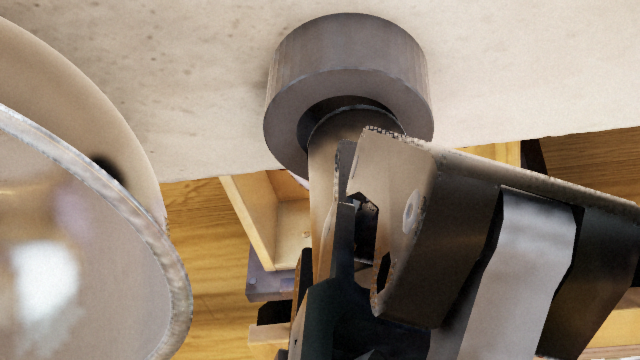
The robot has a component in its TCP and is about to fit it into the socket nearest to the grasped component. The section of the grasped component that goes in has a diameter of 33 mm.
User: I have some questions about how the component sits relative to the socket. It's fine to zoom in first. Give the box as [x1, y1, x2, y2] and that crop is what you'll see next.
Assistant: [250, 30, 450, 230]
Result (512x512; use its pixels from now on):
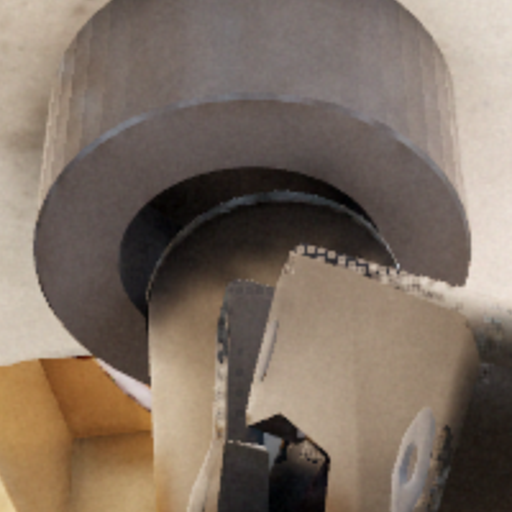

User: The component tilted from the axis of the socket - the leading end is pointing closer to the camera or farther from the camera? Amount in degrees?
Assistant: farther, 18°

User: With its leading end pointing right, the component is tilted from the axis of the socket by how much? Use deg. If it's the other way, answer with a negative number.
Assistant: -5

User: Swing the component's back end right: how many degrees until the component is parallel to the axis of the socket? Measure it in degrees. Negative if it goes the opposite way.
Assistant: -5

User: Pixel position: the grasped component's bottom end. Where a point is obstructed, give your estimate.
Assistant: (274, 307)

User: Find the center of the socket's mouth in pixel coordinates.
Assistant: (251, 265)

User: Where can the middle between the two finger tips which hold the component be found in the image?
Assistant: (262, 461)

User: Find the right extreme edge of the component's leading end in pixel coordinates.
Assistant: (402, 301)

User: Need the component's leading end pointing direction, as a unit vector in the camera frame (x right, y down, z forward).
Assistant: [-0.04, -0.52, 0.85]

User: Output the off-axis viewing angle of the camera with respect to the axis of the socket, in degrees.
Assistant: 45°

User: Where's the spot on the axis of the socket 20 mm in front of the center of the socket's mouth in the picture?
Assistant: (250, 381)

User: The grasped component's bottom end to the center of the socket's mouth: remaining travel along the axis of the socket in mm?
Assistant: 7.1 mm

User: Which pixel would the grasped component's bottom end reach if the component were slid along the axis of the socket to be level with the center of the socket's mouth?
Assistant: (273, 267)

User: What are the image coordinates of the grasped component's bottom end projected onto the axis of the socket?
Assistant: (250, 305)

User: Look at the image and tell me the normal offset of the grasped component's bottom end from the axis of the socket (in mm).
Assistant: 3.0 mm
